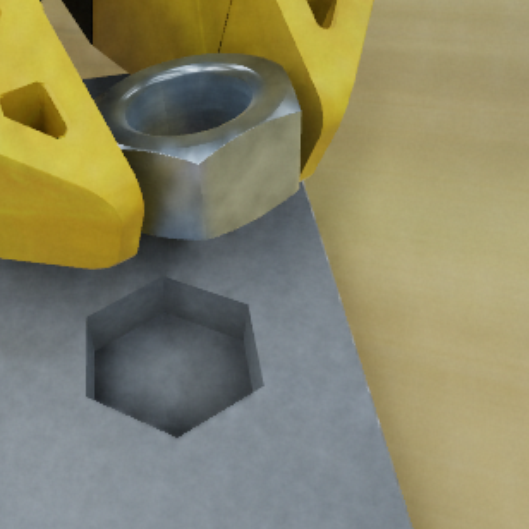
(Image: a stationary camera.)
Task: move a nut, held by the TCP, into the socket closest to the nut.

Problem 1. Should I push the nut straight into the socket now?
No. Tilt the nut's back end 6° to the right and 8° toward the viewer, pivoting on its bottom. Shift the nut 4 mm to the left and 12 mm toward the viewer. Then guide it straight in.
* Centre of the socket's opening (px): [169, 349]
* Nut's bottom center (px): [196, 183]
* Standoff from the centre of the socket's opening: 20 mm
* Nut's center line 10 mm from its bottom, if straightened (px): [197, 114]
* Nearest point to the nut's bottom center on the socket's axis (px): [164, 254]
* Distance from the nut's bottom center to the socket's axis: 13 mm
